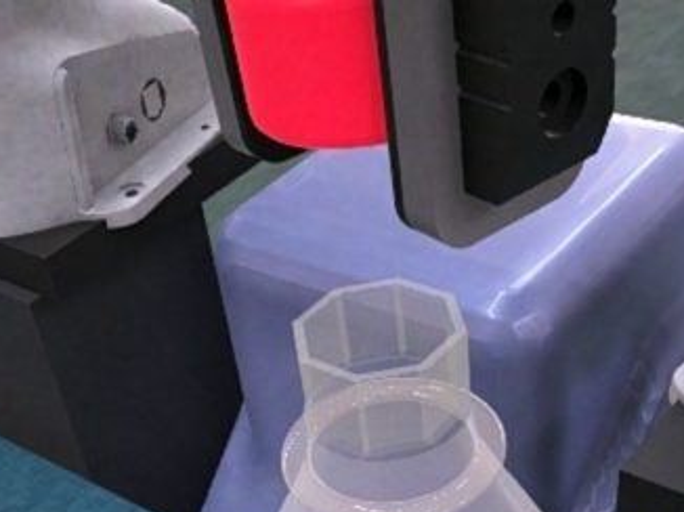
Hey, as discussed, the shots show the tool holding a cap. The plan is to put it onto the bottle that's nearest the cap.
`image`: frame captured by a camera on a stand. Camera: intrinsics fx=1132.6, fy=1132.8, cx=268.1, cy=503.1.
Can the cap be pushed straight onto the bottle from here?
Not yet. Swing the cap's upper end 2 degrees to the right and 3 degrees nearer to the camera, pivoting on its lower end. Move the cap 2.8 mm to the left. Then guide it straight on.
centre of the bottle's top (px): (377, 326)
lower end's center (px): (376, 98)
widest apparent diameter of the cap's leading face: 256 px
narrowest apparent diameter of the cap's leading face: 96 px
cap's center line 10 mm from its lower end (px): (364, 9)
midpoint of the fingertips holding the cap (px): (387, 115)
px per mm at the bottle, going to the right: 7.5
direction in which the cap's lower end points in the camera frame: [0.19, 0.75, 0.63]
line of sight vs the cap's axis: 69 degrees
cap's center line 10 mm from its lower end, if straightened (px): (368, 10)
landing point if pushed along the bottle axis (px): (397, 324)
